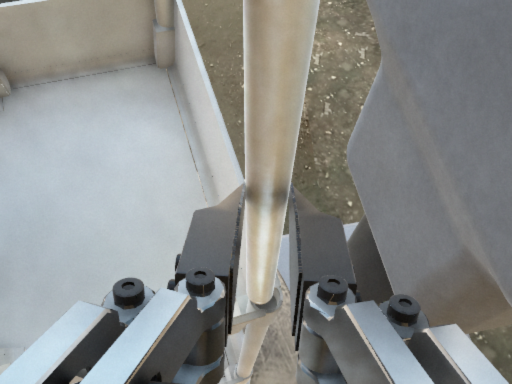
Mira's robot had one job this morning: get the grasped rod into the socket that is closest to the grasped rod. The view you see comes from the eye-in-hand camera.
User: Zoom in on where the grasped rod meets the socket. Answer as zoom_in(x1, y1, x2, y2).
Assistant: zoom_in(200, 240, 300, 340)
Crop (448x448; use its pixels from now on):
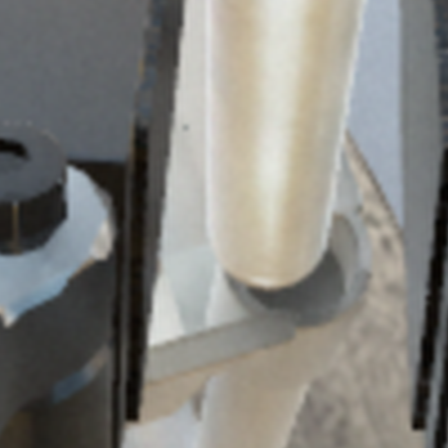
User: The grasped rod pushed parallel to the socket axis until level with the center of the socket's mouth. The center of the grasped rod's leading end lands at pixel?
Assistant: [266, 238]
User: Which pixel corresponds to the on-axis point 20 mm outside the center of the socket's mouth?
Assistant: [312, 201]
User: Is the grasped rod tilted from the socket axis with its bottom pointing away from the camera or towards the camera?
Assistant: Away
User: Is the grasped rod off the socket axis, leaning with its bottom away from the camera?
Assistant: Yes
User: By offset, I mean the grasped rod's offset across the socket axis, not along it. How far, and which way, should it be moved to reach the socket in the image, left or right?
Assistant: 4 mm right
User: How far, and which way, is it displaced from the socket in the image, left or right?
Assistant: 4 mm left
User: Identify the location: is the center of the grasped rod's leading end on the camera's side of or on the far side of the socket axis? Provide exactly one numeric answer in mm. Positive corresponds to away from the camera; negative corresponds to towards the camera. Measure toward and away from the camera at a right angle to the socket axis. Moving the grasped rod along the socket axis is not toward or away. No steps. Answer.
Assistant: 1
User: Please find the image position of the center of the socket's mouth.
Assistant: [296, 253]
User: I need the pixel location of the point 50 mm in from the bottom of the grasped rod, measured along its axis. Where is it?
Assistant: [278, 85]
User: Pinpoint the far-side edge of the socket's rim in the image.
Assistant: [312, 195]
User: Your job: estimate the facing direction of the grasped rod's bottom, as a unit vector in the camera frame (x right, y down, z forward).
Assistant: [-0.01, 0.47, 0.88]
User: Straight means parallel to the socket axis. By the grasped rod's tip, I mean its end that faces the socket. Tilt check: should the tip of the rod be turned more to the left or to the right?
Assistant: left
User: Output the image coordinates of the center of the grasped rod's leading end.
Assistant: [268, 230]
